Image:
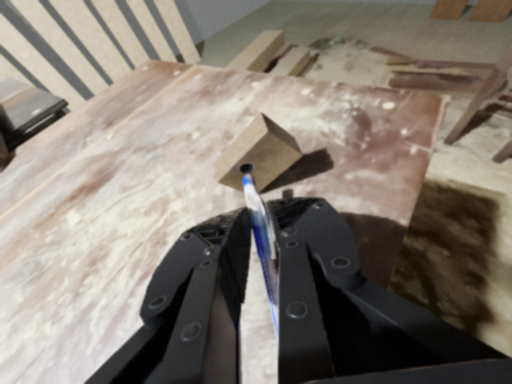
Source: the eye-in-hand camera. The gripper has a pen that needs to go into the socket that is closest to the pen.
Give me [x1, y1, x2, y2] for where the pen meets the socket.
[200, 150, 300, 250]
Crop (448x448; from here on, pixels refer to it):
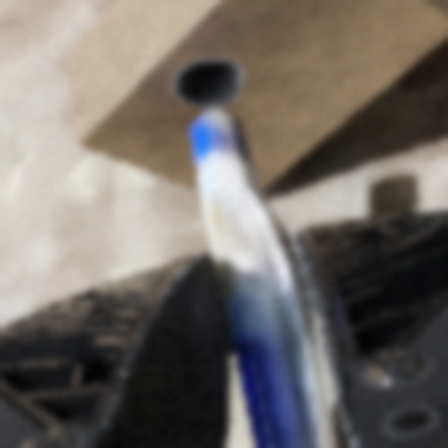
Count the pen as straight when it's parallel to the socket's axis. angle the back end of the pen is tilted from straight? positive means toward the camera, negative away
-11°
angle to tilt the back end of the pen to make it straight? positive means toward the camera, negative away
+11°
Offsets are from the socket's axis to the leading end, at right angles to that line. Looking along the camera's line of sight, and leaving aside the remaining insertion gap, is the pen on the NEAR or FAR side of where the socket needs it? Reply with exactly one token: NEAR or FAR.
FAR
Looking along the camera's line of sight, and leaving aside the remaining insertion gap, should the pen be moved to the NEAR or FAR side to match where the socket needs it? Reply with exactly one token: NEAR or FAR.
NEAR
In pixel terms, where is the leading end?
(215, 118)
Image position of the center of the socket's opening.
(208, 84)
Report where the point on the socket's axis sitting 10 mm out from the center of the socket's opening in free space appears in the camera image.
(218, 128)
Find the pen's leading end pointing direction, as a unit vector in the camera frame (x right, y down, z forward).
[-0.20, -0.88, 0.43]
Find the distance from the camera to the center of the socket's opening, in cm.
15.9 cm
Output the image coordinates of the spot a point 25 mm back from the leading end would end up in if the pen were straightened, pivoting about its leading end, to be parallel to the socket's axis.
(243, 239)
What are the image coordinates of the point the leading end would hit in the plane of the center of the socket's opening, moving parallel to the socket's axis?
(208, 92)
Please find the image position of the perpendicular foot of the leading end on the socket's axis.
(214, 111)
